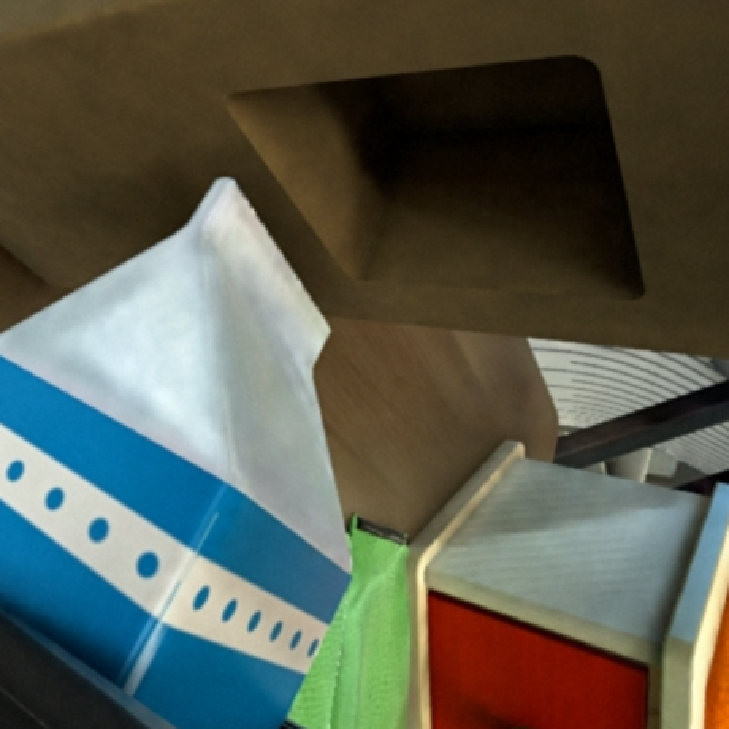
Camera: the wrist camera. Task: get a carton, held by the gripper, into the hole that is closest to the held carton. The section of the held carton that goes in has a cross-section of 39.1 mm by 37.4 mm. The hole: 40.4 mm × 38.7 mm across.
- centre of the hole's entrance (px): (432,198)
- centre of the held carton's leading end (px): (283,259)
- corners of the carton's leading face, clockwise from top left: (216,173), (237,178), (335,325), (317,319)
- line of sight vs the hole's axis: 56°
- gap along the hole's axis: 7.1 mm
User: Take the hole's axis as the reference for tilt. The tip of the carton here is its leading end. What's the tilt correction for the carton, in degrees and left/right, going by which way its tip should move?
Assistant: 7° left
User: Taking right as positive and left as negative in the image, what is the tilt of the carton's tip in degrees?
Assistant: 7°
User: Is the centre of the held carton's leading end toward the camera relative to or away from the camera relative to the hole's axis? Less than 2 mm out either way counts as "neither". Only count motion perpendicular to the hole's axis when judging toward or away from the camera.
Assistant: away
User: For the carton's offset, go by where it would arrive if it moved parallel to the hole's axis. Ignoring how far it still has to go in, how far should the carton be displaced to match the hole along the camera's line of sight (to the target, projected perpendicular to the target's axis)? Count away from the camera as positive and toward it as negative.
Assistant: -13.6 mm
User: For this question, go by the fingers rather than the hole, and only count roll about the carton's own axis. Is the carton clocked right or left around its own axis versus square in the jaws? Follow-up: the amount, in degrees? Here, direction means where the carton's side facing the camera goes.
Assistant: right, 7°
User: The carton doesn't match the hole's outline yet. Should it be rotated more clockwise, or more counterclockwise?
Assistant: It should be rotated more counterclockwise.
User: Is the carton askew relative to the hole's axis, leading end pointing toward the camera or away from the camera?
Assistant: toward
